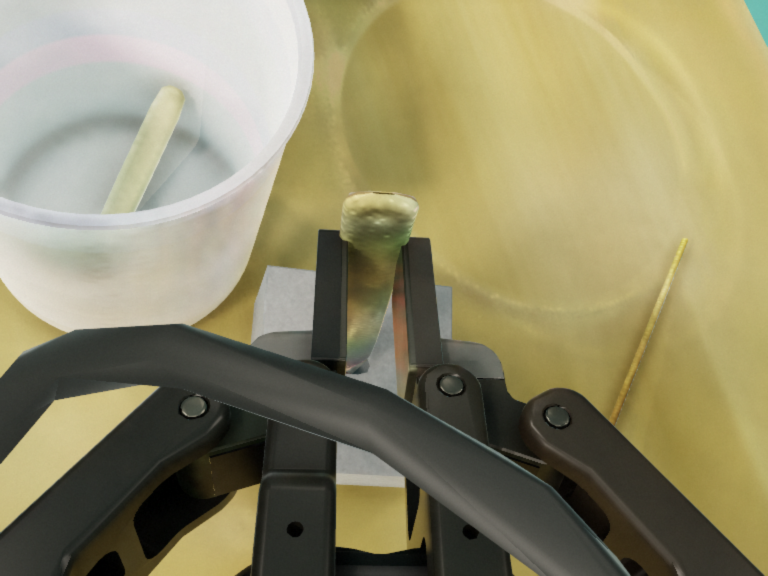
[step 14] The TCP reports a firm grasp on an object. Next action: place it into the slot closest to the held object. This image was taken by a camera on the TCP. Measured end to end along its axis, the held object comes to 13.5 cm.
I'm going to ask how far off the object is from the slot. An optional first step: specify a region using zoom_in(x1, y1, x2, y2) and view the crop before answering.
zoom_in(290, 290, 420, 420)
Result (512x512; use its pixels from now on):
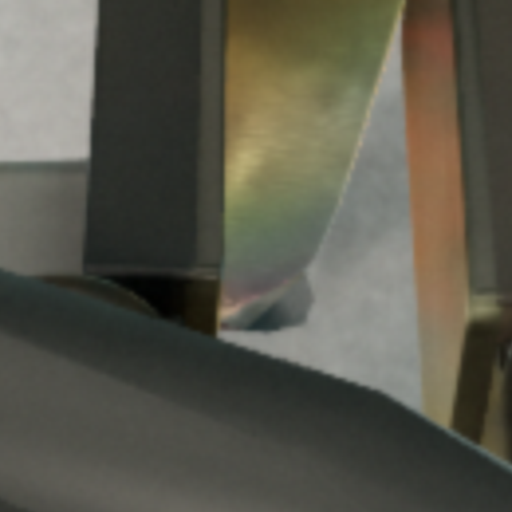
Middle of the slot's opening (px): (220, 291)
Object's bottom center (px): (220, 317)
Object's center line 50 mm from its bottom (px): (259, 148)
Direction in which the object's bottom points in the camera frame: [-0.11, 0.36, 0.93]
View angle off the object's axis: 15°
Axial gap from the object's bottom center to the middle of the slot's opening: 4 mm
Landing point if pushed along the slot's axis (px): (210, 327)
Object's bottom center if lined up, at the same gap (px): (230, 281)

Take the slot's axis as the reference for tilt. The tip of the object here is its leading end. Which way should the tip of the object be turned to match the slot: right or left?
Left

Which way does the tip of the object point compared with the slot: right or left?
Right

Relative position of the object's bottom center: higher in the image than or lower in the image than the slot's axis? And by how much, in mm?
Lower, 3 mm

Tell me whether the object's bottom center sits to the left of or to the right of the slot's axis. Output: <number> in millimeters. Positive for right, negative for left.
-1

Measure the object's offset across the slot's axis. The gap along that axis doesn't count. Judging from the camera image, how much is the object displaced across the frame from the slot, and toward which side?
1 mm toward the left

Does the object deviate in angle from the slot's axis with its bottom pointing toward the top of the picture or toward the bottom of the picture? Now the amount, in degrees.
Down, 2°

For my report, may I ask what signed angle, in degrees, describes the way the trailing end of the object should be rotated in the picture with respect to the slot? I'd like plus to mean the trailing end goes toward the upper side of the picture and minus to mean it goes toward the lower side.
-2°
